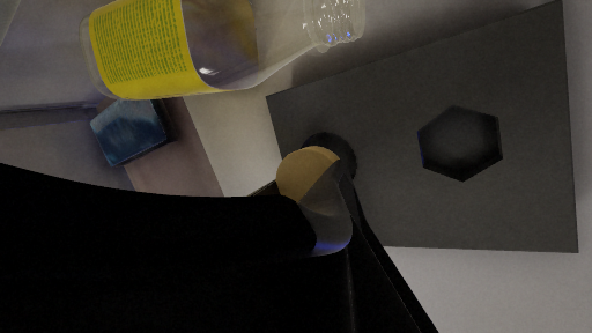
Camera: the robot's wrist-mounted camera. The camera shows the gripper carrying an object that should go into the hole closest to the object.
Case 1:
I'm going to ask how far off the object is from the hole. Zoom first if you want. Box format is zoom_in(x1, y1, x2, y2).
zoom_in(260, 110, 390, 240)
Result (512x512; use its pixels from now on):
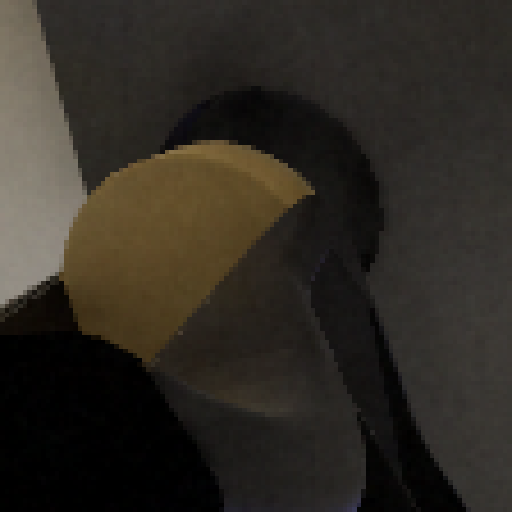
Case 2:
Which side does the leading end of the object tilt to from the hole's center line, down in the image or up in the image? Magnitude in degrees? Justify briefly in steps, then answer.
Leading end at x=218, y=265
10 mm back along its center line: x=193, y=283
If it were straight, that would be at x=184, y=291
The difference has a component of 9.2 px up in the image
At about 7.76 px/mm, that's 9.2 / 7.76 = 1.2 mm
Its rear end leans asin(1.2 / 10) = 7° that way, so its leading end points down in the image
Final answer: Down, 7°
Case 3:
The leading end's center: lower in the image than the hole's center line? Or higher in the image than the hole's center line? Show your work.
Leading end at x=218, y=265, hole at x=261, y=209
Gap along the axis ≈ 12.3 mm
Pushed straight in, it lands at x=255, y=237
Its miss has a component of 29.4 px down in the image
Scale that way ≈ 6.91 px/mm
Offset = 29.4 / 6.91 = 4.3 mm
Final answer: Lower
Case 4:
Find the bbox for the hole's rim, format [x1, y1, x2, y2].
[152, 88, 382, 322]
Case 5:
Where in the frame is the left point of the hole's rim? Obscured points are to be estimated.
x=152, y=192
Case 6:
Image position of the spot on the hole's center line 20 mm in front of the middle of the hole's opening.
x=197, y=253
